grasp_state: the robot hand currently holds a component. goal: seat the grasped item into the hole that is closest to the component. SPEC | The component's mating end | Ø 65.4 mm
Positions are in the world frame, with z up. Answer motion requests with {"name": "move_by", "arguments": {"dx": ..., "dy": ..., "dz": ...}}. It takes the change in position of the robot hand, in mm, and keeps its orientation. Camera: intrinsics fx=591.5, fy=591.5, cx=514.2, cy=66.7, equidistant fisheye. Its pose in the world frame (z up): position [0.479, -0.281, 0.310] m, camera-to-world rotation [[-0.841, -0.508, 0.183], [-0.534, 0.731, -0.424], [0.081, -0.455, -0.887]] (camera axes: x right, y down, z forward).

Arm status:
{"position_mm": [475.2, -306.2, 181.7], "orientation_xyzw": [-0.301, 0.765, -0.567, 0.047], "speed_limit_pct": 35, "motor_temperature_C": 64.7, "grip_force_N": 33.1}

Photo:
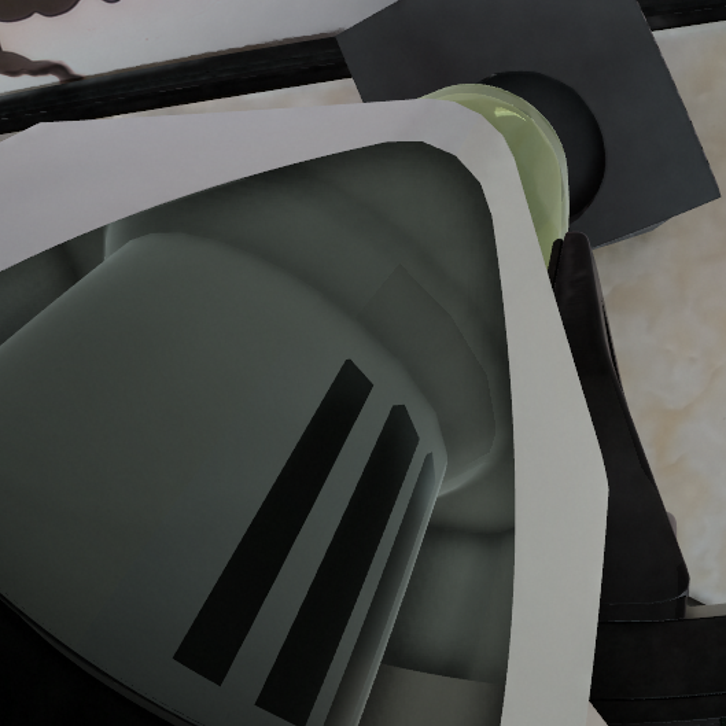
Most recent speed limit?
35%
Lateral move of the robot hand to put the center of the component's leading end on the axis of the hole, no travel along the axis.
{"name": "move_by", "arguments": {"dx": -7.3, "dy": -2.0, "dz": 1.5}}
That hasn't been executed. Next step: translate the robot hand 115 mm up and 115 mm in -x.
{"name": "move_by", "arguments": {"dx": -115.0, "dy": 0.0, "dz": 115.0}}
